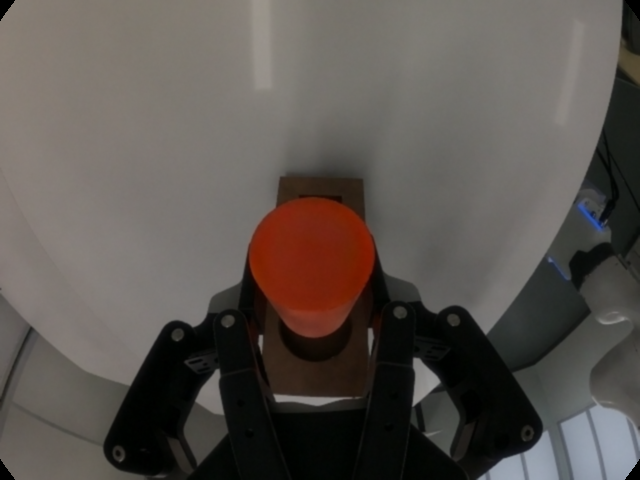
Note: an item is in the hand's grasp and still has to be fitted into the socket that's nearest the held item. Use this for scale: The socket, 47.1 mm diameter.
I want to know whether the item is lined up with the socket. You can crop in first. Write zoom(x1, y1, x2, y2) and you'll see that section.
zoom(210, 190, 400, 380)
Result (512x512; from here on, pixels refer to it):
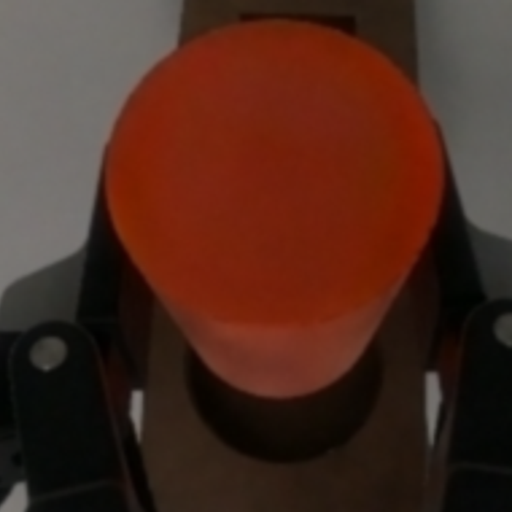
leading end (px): (279, 302)
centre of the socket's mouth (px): (283, 364)
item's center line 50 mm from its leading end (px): (276, 233)
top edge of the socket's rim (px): (284, 267)
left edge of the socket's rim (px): (183, 362)
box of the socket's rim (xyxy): [184, 267, 384, 463]
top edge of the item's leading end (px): (280, 212)
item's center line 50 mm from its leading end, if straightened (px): (272, 249)
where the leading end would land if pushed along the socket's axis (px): (280, 304)
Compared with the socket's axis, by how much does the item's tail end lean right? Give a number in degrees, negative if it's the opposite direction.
1
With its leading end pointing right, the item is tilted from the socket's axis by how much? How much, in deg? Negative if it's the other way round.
-1
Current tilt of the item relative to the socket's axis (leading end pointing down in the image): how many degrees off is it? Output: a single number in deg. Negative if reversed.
3
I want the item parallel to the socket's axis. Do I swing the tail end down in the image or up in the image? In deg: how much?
down, 3 deg
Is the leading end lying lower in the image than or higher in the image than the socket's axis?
higher
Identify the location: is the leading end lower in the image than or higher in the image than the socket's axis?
higher
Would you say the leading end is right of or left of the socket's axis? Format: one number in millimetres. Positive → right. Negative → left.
-0.9
